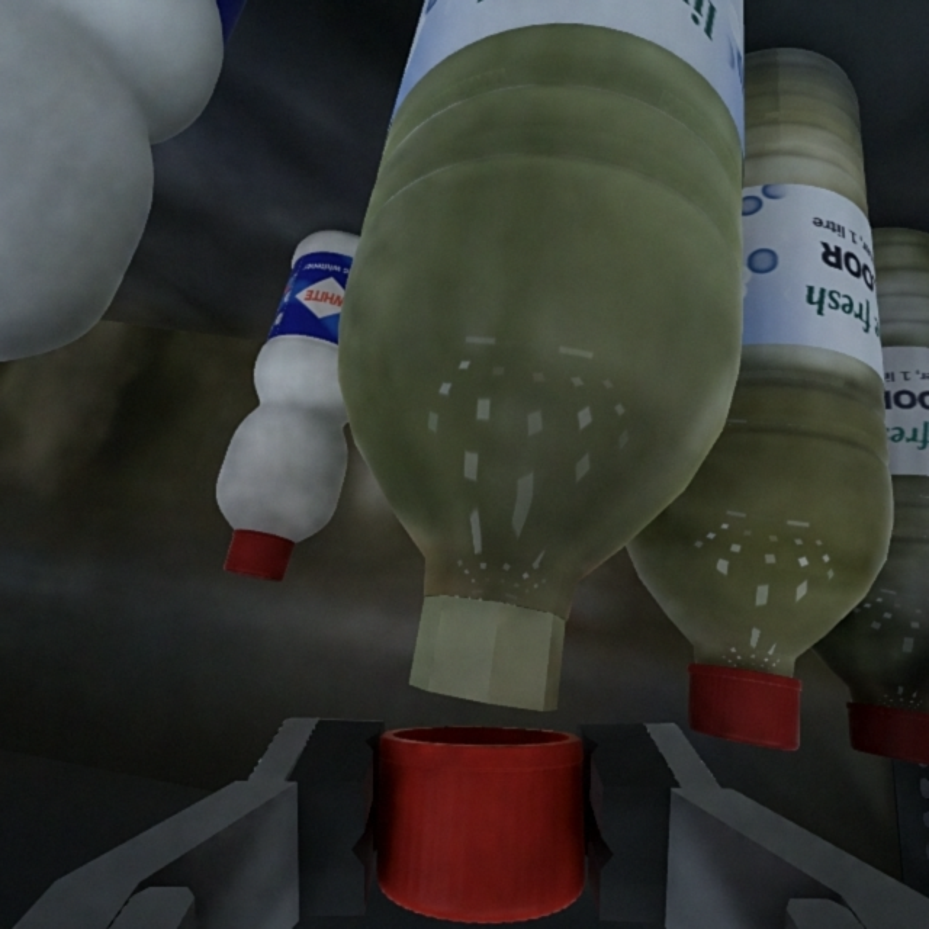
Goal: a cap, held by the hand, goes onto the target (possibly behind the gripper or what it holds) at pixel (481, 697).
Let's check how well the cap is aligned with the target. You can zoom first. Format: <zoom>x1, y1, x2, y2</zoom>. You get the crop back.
<zoom>330, 609, 650, 929</zoom>
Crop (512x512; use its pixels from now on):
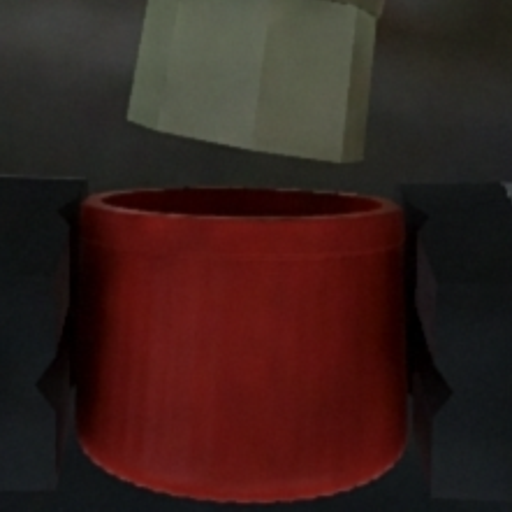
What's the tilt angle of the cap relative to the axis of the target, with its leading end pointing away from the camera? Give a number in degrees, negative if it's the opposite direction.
1
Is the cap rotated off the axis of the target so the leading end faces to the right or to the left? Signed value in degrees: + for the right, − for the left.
-9
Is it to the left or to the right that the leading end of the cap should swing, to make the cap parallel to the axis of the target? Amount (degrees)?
right, 9°
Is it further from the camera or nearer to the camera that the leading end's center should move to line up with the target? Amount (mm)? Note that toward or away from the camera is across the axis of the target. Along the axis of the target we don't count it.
Unclear from this view: somewhere between 4.0 mm further and 22.0 mm further. A closer look or another angle would help.
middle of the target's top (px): x=242, y=140
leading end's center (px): x=241, y=200
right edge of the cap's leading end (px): x=403, y=203
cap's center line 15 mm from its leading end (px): x=240, y=387
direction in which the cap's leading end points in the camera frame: [0.01, -0.93, 0.36]
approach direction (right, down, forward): [0.16, -0.93, 0.33]
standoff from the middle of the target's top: 4.8 mm
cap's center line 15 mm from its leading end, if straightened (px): x=215, y=383
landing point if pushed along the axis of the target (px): x=248, y=146
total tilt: 9°
